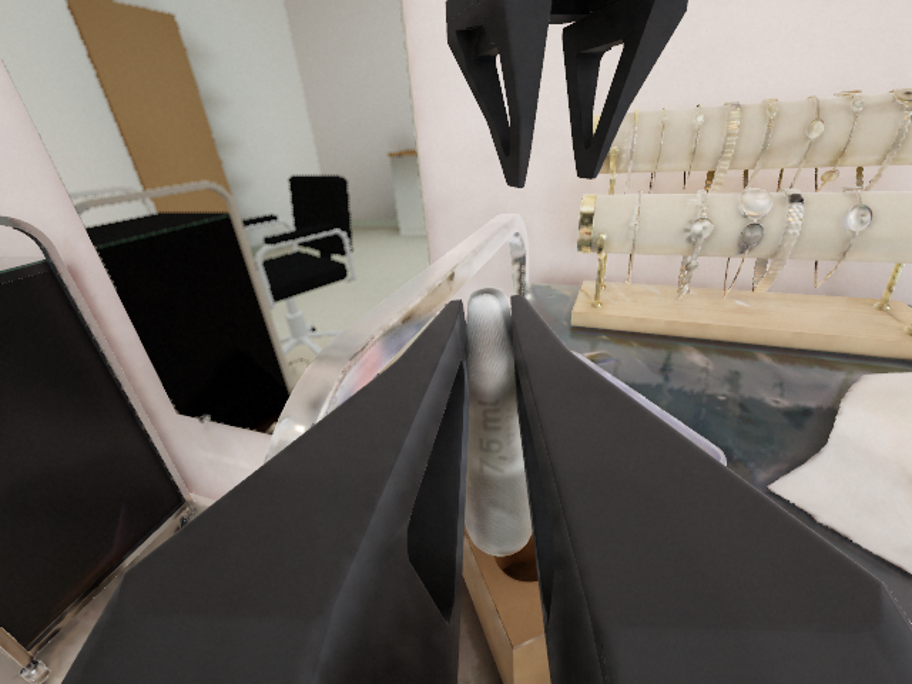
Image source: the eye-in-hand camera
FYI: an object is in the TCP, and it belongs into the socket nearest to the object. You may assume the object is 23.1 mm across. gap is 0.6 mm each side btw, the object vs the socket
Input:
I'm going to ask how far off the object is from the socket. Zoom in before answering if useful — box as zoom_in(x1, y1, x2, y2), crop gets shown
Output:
zoom_in(230, 180, 720, 670)
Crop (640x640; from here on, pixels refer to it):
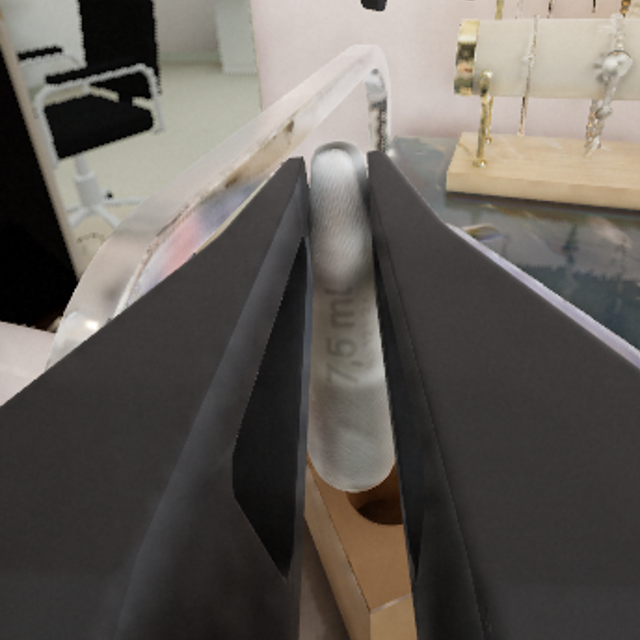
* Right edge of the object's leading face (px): (394, 455)
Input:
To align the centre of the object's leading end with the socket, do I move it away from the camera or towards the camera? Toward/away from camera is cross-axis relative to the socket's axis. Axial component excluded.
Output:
Away
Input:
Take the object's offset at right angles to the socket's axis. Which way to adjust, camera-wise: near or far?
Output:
Far.
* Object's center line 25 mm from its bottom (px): (349, 392)
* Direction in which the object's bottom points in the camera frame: [0.10, 0.82, 0.56]
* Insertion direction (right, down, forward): [0.08, 0.88, 0.46]
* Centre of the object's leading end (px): (353, 454)
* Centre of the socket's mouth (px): (386, 484)
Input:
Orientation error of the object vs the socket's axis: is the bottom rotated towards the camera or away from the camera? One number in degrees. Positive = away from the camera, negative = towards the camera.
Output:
7
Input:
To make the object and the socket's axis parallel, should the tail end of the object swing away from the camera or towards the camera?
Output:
Away
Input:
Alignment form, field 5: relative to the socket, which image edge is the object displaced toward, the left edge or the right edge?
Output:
Left edge
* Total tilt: 7°
